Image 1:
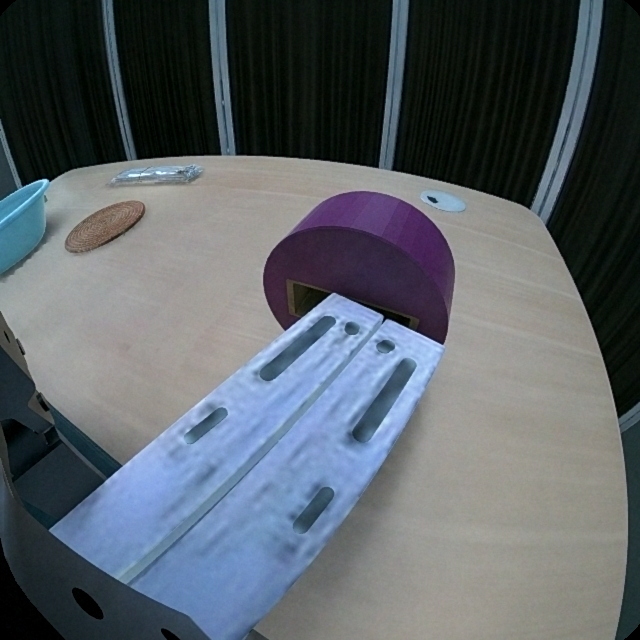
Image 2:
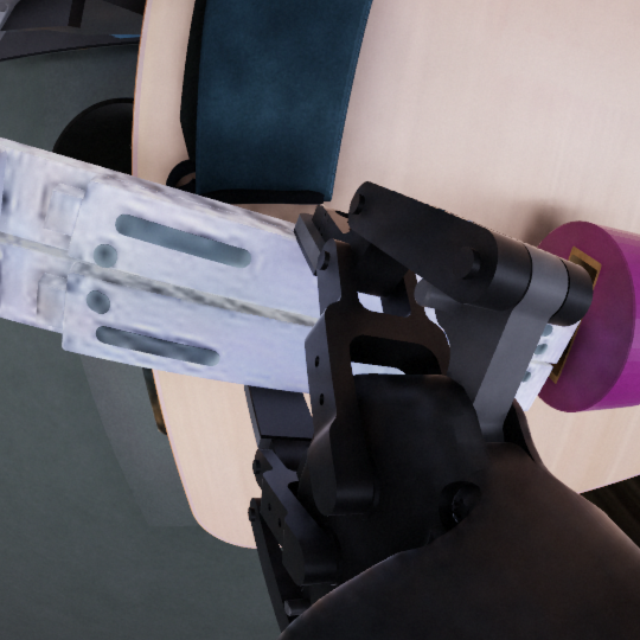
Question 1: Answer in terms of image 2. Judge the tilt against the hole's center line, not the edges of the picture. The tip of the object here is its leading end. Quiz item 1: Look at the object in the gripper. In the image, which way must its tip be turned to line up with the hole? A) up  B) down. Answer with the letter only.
A
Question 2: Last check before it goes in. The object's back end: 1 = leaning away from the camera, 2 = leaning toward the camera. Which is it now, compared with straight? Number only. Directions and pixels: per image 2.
2
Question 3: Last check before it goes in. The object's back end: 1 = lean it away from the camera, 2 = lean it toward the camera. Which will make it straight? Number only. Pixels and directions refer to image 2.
1
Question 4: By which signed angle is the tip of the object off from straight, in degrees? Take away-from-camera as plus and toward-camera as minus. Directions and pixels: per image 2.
+13°
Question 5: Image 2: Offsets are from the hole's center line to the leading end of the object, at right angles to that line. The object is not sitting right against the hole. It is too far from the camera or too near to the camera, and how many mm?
Too far from the camera, by 2.9 mm.
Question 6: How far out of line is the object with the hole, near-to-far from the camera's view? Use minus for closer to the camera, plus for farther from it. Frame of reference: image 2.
+2.9 mm
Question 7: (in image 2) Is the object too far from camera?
Yes
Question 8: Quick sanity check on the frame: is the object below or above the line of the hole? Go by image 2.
Below
